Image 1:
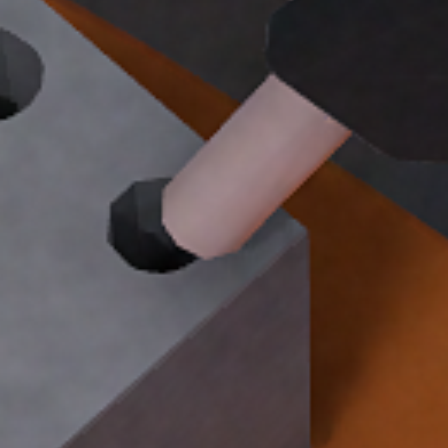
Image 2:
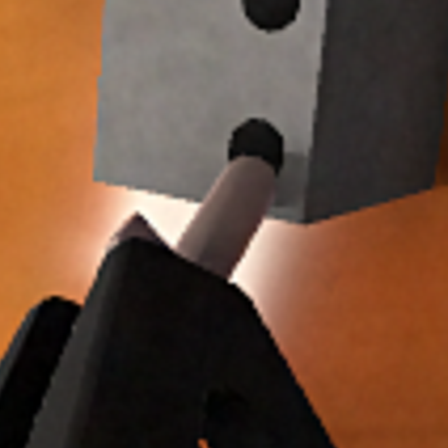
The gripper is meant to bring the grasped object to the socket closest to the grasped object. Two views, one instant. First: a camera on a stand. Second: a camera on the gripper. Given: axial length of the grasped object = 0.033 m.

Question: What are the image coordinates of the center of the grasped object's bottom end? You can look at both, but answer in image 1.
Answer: (204,215)

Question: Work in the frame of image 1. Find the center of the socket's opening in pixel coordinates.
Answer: (160,224)

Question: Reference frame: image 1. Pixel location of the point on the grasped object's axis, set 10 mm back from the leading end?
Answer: (262,154)

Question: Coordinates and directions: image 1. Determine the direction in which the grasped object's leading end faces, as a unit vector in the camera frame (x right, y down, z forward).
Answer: [-0.35, 0.30, 0.89]

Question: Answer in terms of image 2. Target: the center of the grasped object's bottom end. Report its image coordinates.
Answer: (251,181)

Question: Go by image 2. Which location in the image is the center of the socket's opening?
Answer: (256,150)

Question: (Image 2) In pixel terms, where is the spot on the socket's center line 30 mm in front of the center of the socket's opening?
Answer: (93,177)

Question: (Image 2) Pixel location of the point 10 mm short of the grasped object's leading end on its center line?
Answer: (225,224)

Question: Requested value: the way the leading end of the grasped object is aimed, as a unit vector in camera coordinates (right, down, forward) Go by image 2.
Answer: [0.30, -0.52, 0.80]

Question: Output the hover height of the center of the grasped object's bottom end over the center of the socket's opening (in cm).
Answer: 0.31

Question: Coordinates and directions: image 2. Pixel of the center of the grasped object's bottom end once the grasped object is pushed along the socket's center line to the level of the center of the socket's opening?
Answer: (265,178)

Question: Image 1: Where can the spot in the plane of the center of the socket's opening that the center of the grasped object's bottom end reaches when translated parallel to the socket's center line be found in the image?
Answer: (205,236)

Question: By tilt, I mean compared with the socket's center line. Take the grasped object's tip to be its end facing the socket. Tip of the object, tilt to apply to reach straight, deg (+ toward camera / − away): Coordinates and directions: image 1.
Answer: 4.3°

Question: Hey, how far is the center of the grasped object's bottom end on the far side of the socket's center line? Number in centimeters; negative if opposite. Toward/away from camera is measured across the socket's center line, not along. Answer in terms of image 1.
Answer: -0.12

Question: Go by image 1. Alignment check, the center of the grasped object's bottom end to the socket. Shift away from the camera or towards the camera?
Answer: away
